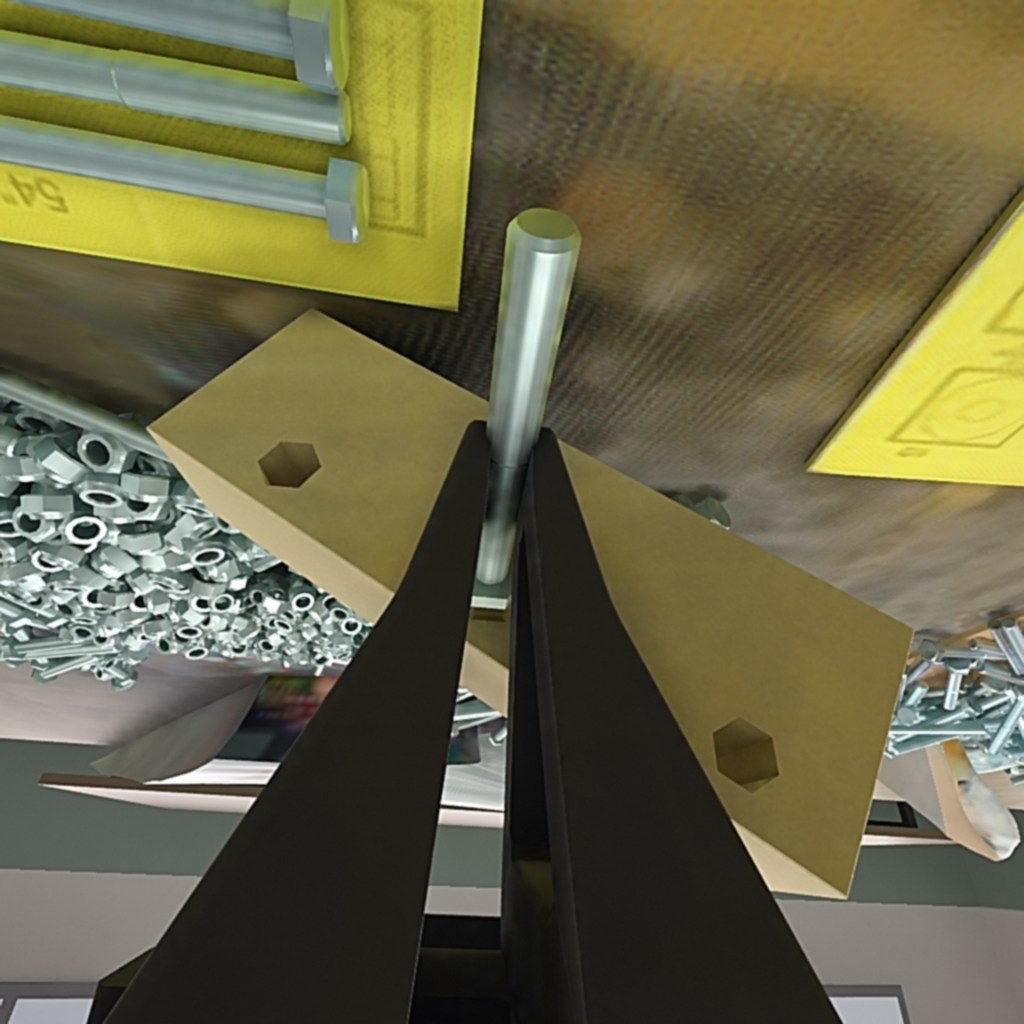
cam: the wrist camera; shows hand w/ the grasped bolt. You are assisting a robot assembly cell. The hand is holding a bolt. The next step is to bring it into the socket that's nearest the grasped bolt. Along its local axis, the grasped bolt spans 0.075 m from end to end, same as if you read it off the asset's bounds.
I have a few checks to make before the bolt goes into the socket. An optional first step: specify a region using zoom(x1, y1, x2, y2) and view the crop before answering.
zoom(310, 390, 630, 710)
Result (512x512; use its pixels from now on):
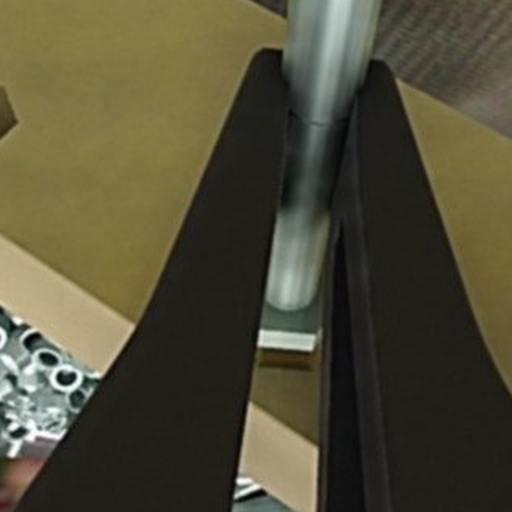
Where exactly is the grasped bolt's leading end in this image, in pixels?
(285, 305)
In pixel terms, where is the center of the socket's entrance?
(287, 322)
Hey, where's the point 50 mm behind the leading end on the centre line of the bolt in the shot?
(330, 29)
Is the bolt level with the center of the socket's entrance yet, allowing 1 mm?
No
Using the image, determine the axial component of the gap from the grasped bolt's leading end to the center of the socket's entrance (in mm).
5.5 mm
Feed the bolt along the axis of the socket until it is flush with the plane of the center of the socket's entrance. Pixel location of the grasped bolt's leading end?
(284, 322)
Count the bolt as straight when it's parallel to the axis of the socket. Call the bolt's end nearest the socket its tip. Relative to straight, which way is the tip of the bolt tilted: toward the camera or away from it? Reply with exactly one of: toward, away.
toward
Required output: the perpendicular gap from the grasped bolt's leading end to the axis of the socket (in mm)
0.4 mm
